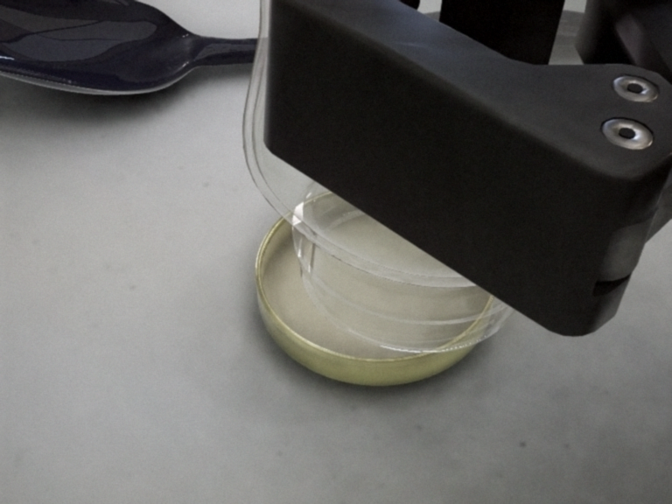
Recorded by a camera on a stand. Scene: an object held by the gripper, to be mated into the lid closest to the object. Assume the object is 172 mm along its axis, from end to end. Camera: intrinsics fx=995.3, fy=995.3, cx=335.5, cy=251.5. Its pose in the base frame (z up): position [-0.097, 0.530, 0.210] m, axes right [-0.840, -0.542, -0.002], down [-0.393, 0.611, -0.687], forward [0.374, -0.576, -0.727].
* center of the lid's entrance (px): (376, 266)
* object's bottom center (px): (410, 274)
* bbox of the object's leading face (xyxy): [300, 205, 520, 355]
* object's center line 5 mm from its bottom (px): (412, 260)
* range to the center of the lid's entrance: 27.2 cm
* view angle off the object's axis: 48.2 deg
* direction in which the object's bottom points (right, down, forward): [-0.07, 0.75, 0.66]
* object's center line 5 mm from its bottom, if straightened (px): (411, 261)
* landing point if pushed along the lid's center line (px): (409, 284)
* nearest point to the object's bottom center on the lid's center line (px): (376, 255)
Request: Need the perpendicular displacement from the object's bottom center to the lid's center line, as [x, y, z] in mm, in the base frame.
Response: [11.0, -0.8, 0.0]
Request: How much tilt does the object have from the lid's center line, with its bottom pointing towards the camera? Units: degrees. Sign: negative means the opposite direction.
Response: 5.7
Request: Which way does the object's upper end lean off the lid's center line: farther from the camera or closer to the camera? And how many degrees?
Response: 5.7 deg farther
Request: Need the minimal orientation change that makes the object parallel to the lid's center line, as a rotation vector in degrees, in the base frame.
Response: [-7, 0, 0]
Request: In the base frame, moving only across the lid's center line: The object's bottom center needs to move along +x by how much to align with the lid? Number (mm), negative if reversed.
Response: 11.0
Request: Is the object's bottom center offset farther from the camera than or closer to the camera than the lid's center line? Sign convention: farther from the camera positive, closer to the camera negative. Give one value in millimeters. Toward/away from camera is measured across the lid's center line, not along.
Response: -5.9
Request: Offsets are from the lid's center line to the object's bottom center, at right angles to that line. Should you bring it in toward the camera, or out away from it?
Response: Out away from it
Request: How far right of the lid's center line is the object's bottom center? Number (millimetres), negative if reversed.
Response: 9.4
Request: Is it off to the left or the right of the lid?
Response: right
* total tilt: 6.8 deg
